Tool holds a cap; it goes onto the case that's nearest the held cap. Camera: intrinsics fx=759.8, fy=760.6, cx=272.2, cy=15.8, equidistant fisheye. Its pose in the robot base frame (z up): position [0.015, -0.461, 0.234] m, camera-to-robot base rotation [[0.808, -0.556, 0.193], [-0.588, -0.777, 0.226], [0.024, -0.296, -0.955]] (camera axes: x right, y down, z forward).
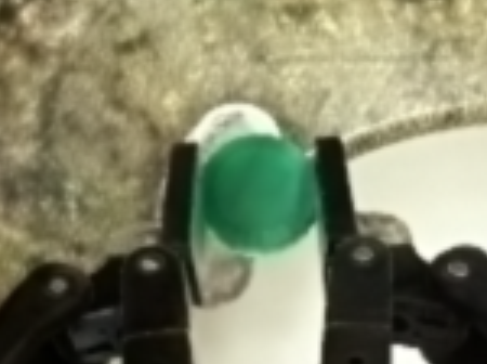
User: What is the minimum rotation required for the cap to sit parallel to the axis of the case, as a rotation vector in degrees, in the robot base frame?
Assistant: [7, -4, 0]

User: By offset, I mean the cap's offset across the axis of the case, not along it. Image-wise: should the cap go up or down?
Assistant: Up

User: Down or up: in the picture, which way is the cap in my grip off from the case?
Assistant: down

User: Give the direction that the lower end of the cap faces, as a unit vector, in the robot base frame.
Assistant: [-0.08, -0.12, -0.99]

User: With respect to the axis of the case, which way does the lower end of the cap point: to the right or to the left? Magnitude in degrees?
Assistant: 1° right

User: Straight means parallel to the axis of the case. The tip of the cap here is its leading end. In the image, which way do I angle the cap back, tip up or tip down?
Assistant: Tip up

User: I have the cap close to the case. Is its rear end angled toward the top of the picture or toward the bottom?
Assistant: Top

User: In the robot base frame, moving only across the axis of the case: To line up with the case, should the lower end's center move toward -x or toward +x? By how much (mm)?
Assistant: 4.0 mm +x

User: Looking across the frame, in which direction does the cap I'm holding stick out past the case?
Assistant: To the right.

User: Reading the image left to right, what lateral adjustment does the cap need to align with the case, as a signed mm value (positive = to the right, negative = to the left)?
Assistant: -6.2 mm

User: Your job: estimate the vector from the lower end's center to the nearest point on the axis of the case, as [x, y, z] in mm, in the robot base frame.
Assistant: [4.0, 16.0, 0.0]
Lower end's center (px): (258,197)
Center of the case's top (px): (237,149)
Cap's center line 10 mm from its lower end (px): (258,189)
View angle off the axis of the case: 7°
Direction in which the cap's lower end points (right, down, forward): [-0.01, 0.43, 0.90]

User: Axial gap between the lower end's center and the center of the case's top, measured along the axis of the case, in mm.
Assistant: Unclear from nearly end-on: roughly 16 to 39 mm. A look from the side would help.
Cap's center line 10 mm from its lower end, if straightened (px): (258,195)
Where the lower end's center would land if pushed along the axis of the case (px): (258,202)
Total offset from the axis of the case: 16.5 mm
